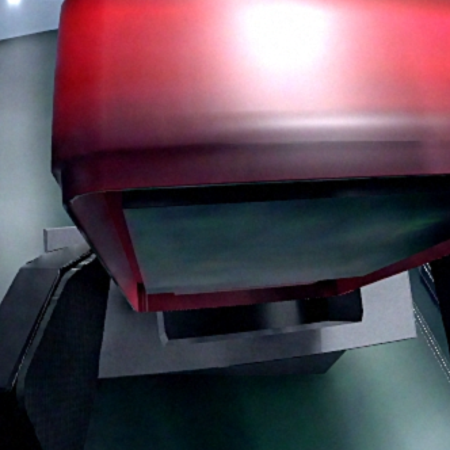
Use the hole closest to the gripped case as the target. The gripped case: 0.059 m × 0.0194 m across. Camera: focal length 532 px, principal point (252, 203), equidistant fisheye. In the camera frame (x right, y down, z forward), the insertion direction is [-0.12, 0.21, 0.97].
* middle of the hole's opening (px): (261, 299)
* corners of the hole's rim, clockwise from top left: (152, 273), (355, 252), (364, 321), (160, 346)
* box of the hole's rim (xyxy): [152, 252, 364, 346]
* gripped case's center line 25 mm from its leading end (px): (249, 255)
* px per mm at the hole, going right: 3.4
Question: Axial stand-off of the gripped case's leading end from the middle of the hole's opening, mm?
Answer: Unclear from nearly end-on: about 0 to 17 mm. A look from the side would settle it.
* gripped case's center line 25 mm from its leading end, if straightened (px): (245, 263)
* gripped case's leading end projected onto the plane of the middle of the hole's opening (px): (234, 273)
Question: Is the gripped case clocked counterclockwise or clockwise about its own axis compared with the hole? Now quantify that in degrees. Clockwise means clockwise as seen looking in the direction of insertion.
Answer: clockwise, 1°
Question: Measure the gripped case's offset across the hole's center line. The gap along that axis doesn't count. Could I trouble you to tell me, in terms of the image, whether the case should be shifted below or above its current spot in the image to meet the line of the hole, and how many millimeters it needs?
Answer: Below, 8 mm
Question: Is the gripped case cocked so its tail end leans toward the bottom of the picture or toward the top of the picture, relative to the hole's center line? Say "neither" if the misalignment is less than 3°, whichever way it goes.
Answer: up
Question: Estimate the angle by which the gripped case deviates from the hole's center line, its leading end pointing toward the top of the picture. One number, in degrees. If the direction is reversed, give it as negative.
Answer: -4
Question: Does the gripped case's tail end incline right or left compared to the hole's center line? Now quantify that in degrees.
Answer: right, 2°
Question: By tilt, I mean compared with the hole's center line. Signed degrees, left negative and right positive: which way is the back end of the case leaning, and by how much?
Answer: +2°
